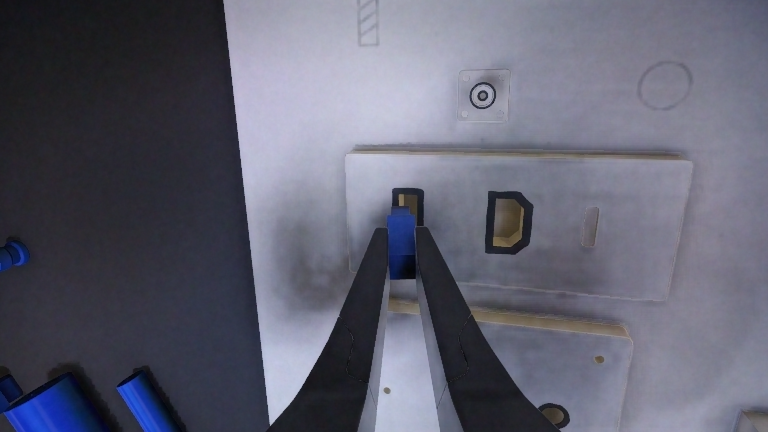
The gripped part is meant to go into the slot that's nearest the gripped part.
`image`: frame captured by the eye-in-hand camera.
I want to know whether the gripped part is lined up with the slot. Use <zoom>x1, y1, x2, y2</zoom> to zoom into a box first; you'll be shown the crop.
<zoom>320, 180, 430, 290</zoom>
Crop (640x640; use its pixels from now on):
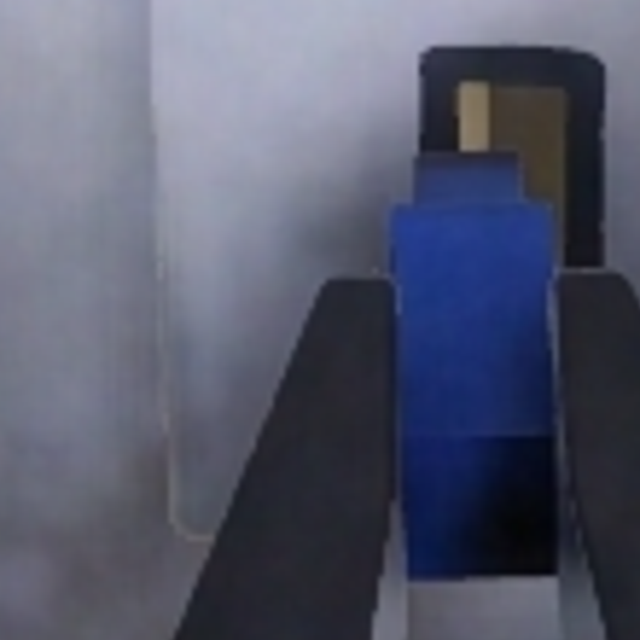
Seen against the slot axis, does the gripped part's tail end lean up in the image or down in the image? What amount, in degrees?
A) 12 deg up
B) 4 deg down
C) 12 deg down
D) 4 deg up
C
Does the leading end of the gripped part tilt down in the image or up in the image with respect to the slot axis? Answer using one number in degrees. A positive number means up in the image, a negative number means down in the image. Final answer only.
12
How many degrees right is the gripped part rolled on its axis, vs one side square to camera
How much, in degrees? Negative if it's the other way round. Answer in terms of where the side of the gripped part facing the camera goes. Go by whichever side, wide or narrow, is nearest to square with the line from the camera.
2
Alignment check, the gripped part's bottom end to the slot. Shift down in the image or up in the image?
up
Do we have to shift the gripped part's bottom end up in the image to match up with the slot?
yes
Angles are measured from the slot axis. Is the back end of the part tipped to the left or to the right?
right
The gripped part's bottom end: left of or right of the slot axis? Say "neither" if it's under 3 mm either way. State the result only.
neither
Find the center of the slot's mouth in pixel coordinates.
(510, 227)
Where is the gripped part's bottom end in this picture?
(470, 275)
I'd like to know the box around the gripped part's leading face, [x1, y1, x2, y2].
[415, 148, 521, 395]
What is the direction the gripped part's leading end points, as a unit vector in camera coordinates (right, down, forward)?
[0.01, -0.48, 0.88]
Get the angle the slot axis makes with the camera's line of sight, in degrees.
20
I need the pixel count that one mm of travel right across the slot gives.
14.9
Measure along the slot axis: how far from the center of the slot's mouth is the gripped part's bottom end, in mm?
3 mm
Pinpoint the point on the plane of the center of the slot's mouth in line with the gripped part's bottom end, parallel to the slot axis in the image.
(480, 261)
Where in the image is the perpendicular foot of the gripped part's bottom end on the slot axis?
(500, 242)
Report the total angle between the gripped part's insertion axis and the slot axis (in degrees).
18
